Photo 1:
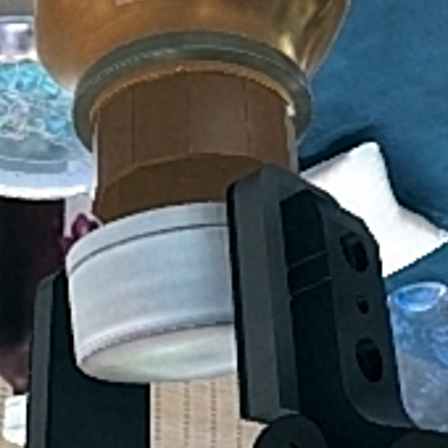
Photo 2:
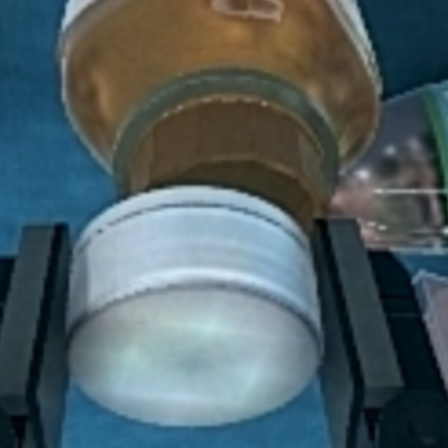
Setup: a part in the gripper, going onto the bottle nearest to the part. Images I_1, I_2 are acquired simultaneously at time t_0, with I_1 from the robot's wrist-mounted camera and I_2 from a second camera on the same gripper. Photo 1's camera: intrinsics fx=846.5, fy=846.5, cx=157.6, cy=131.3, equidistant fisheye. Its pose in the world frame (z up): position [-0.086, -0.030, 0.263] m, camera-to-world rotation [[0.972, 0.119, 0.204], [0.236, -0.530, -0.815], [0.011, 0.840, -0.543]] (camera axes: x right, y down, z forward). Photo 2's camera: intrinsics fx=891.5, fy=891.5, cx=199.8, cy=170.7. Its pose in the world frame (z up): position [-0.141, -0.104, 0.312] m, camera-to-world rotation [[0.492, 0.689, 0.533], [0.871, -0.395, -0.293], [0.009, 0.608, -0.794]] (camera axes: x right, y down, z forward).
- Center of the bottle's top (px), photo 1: (196, 206)
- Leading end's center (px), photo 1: (186, 250)
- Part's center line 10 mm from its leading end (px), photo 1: (193, 306)
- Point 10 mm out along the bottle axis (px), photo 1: (198, 262)
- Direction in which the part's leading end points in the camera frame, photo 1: [-0.11, -0.88, 0.47]
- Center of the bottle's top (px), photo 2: (230, 234)
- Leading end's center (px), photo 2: (192, 269)
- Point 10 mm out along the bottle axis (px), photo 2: (232, 275)
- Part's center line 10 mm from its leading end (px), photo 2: (193, 317)
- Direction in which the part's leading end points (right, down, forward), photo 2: [-0.02, -0.71, 0.71]
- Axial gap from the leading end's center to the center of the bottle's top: 4.6 mm
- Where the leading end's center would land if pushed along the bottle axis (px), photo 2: (192, 251)
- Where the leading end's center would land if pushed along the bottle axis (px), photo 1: (185, 226)
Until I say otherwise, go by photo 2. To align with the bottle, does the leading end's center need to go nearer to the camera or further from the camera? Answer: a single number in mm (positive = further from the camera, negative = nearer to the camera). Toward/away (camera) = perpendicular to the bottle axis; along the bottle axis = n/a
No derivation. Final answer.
-3.7
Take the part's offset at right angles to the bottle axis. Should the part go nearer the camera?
Yes
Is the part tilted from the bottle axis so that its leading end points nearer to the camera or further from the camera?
Nearer
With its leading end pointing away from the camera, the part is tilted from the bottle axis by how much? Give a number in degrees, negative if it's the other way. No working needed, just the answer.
-7.5
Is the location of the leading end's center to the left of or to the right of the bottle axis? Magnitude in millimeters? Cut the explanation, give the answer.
6.6 mm left
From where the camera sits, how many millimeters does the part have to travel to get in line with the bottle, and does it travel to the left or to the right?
6.6 mm, to the right
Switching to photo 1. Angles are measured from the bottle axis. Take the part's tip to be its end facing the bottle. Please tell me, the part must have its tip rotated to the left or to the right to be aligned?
To the right.
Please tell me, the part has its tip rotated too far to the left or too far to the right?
Too far to the left.
